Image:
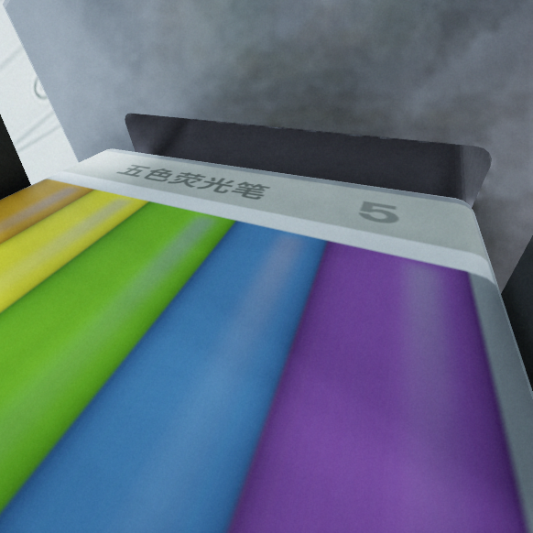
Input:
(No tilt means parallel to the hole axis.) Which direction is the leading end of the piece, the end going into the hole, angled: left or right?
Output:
right

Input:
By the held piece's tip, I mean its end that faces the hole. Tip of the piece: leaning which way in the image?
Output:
Right

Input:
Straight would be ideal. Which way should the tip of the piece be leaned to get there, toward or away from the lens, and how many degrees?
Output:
Toward the lens, 16.3°
